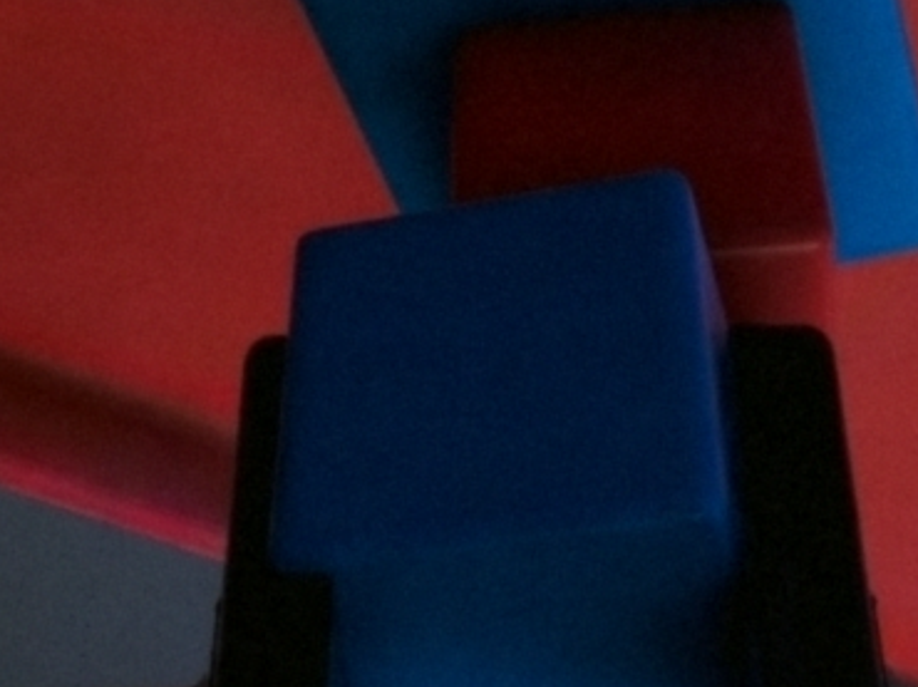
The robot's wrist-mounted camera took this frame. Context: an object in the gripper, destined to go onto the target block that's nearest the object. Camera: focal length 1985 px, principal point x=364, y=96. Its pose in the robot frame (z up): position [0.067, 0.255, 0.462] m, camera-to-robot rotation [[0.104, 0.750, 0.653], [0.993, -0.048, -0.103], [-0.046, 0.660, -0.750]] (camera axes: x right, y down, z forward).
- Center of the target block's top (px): x=650, y=374
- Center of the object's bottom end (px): x=530, y=317
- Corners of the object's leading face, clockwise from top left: x=291, y=224, x=683, y=156, x=750, y=403, x=400, y=453
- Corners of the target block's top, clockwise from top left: x=448, y=261, x=838, y=234, x=835, y=477, x=488, y=496
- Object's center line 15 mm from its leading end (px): x=534, y=479
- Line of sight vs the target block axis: 49°
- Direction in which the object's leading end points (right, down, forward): [0.04, -0.69, 0.72]
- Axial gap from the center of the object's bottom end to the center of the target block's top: 1.6 mm
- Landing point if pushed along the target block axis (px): x=529, y=302
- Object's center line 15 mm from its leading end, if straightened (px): x=533, y=474

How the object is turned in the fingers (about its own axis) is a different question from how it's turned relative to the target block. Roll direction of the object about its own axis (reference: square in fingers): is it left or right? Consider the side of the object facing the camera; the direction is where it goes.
Left

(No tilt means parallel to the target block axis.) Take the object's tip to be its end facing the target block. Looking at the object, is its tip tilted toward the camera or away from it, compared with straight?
toward

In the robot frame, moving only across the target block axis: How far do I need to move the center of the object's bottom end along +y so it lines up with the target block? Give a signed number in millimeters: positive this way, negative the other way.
9.2

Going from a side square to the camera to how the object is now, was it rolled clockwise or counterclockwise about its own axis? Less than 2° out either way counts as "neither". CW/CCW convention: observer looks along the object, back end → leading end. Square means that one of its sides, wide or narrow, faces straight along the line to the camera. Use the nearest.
Counterclockwise

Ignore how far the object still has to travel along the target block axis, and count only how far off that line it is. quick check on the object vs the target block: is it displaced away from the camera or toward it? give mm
toward the camera, 9.1 mm

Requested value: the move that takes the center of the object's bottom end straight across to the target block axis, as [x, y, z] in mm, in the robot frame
[9.0, 9.2, 0.0]

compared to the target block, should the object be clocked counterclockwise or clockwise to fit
clockwise

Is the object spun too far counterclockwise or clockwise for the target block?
Counterclockwise

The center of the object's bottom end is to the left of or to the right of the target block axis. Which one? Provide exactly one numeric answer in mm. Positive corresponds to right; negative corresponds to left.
-9.2

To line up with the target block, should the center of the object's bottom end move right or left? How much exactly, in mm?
Right, 9.2 mm
